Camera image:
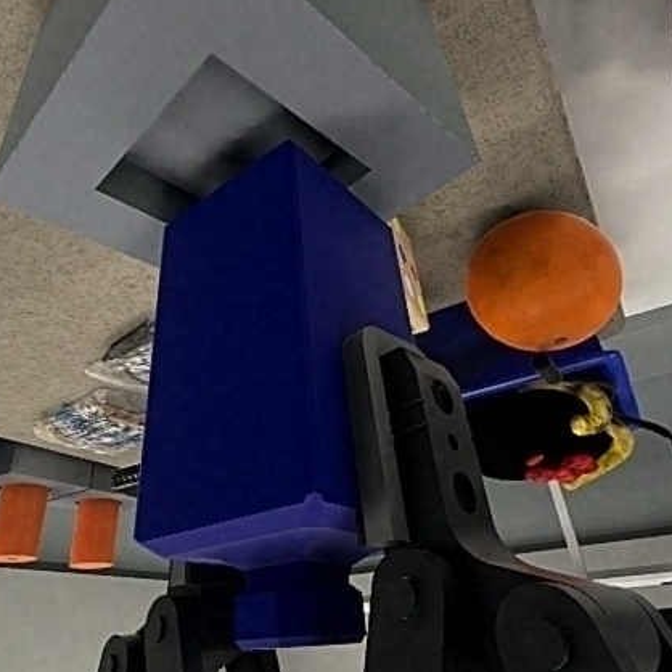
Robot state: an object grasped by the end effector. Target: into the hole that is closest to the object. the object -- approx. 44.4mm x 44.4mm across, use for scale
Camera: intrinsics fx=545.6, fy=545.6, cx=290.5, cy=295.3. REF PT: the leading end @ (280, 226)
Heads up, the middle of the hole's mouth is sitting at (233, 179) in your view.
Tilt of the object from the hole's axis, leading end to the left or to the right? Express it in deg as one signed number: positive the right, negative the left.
0.4
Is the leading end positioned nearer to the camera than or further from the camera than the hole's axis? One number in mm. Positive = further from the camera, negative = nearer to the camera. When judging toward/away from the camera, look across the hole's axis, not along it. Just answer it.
14.4
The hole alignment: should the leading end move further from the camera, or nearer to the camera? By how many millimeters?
14.4 mm nearer
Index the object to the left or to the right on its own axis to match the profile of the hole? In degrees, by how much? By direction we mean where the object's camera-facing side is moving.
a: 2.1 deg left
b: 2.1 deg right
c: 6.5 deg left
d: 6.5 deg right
c
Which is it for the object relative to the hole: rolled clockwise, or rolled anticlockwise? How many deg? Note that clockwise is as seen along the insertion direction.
6.5 deg clockwise
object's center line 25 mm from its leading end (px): (284, 305)
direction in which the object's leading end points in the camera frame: [-0.05, -0.84, 0.55]
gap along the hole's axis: 3.7 mm
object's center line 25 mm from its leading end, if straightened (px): (285, 305)
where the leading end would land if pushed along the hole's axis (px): (279, 216)
